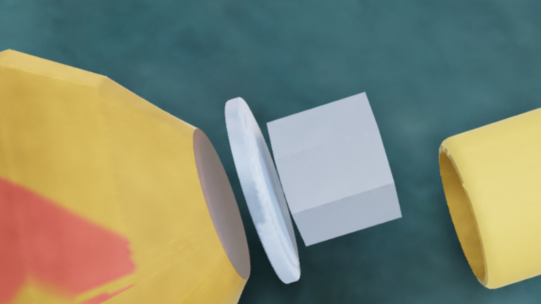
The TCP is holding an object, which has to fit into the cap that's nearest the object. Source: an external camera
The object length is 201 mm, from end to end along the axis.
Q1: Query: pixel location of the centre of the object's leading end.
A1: (382, 155)
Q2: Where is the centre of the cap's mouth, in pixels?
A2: (461, 216)
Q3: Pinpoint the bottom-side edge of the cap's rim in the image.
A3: (481, 282)
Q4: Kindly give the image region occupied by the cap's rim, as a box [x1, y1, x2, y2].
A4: [439, 150, 485, 281]
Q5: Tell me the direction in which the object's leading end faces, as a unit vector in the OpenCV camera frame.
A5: [0.96, -0.29, -0.04]
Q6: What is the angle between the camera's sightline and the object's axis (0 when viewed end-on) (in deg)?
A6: 87
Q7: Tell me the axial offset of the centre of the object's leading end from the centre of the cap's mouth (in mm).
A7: 10.8
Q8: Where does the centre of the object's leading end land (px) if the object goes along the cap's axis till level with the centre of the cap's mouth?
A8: (440, 136)
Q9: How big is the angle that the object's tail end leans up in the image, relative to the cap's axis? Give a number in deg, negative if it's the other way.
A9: +1
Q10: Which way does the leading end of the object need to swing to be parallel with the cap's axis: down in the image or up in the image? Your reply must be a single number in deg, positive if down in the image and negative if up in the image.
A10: -1
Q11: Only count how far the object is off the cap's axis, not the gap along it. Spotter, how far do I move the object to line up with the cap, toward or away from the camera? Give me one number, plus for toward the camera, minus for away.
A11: -3.3 mm
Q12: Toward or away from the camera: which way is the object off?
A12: Toward the camera
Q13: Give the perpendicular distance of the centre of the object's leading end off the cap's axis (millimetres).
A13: 15.4
